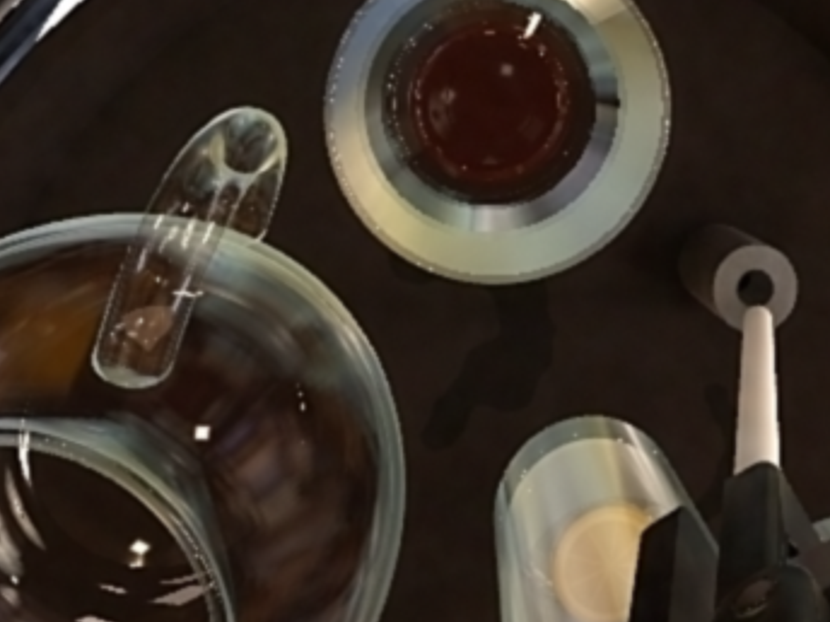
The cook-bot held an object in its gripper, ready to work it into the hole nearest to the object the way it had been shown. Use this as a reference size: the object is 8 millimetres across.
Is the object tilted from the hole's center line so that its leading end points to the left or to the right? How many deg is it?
right, 15°

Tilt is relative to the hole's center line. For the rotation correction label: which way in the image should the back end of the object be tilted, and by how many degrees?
Right, 15°

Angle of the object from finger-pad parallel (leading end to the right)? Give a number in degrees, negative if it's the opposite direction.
-2

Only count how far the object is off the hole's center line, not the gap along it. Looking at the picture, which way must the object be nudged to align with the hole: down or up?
Up

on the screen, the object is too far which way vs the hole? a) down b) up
a

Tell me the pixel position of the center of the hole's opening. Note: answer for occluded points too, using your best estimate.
[755, 288]

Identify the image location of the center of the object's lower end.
[757, 319]

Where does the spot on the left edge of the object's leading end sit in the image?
[743, 319]

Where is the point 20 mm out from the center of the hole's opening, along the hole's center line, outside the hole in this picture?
[774, 301]

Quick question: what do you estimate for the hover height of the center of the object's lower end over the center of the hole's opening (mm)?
3.2 mm

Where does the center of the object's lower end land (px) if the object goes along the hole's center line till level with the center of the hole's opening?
[755, 317]

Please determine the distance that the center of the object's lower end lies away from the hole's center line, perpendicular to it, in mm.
8.2 mm
